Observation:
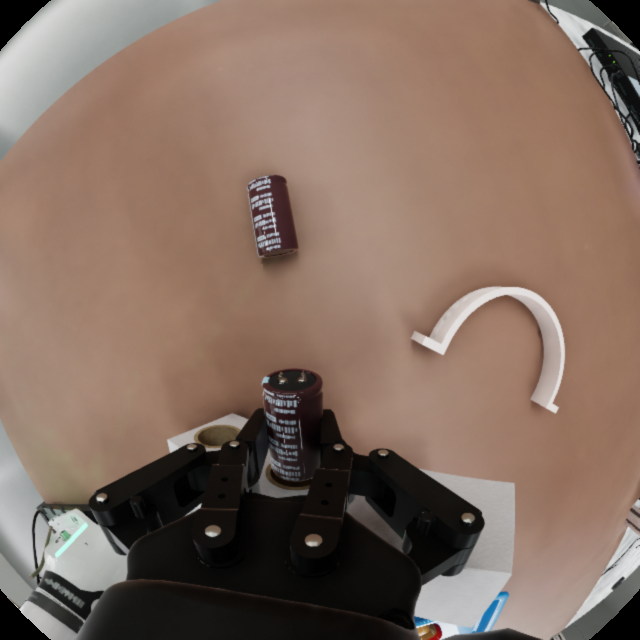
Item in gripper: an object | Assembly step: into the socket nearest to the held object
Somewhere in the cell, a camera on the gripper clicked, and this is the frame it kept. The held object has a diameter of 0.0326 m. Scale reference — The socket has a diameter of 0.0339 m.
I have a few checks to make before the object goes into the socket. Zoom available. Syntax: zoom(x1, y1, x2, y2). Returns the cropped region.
zoom(230, 330, 400, 500)
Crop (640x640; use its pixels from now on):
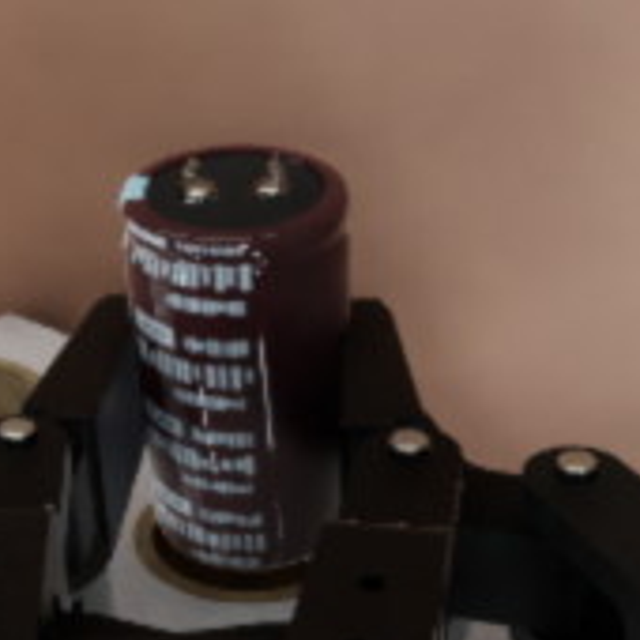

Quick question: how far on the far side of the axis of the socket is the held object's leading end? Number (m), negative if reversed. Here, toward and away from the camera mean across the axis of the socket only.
-0.0001

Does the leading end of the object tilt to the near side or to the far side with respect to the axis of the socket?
Far side

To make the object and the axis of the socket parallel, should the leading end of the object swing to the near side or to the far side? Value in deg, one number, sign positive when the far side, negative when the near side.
-8

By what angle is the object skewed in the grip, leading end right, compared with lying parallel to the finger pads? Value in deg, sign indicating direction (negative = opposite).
0
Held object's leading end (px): [252, 506]
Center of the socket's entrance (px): [252, 530]
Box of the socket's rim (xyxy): [151, 478, 353, 591]
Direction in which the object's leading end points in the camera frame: [0.01, 0.97, 0.24]
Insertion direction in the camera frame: [0.01, 0.99, 0.11]
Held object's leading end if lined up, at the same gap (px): [251, 506]
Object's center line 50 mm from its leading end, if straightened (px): [240, 233]
